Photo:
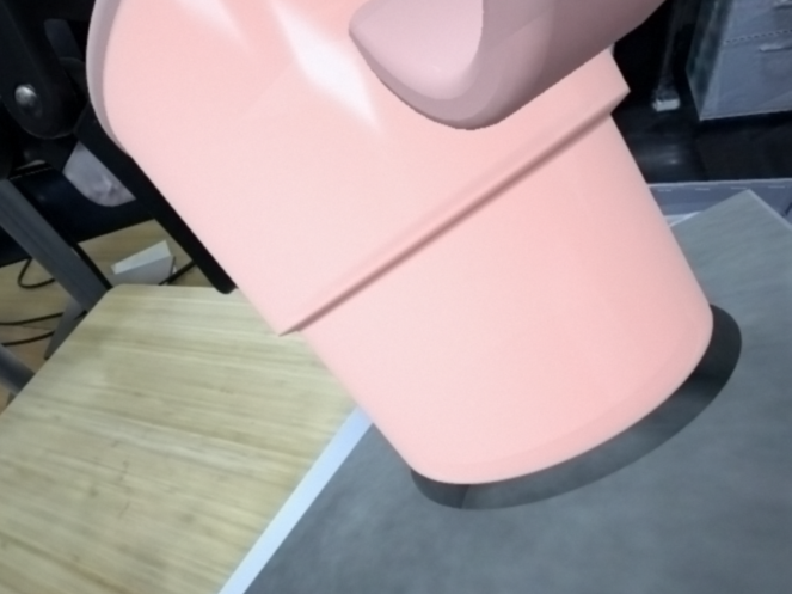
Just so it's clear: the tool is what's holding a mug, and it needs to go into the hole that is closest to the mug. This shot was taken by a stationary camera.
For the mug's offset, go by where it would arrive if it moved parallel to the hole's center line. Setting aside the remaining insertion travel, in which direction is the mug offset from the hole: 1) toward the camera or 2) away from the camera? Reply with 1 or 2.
1

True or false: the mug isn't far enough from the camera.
True

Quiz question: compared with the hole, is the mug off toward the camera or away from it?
Toward it
